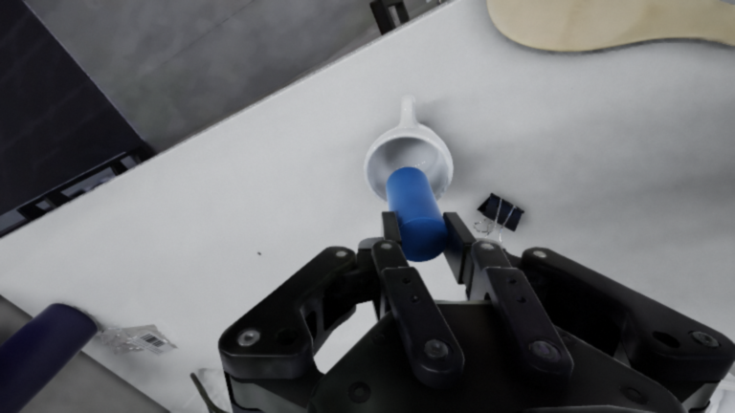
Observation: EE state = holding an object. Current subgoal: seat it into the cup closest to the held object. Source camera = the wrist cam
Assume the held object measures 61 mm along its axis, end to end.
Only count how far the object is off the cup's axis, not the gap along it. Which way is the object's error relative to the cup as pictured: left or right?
Right
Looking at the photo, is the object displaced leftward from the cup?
No
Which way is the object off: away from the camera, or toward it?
away
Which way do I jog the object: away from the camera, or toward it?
toward
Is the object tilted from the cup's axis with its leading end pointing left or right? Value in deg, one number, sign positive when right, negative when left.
-11
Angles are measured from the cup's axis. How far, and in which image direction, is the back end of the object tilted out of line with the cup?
11° to the right
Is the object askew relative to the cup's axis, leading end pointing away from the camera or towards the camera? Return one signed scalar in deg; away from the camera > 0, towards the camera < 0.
4
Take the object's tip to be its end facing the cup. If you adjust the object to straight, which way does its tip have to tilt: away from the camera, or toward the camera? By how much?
Toward the camera, 4 degrees
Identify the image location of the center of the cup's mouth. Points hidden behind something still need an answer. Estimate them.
(406, 175)
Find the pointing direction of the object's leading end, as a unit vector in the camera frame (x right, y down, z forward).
[-0.01, -0.52, 0.85]
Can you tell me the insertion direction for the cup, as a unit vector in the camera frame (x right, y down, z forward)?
[0.19, -0.56, 0.81]
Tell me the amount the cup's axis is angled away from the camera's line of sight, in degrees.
29
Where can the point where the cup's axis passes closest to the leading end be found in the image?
(405, 182)
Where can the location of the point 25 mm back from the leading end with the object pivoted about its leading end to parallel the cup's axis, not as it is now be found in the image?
(403, 206)
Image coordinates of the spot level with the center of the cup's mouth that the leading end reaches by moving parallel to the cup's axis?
(408, 178)
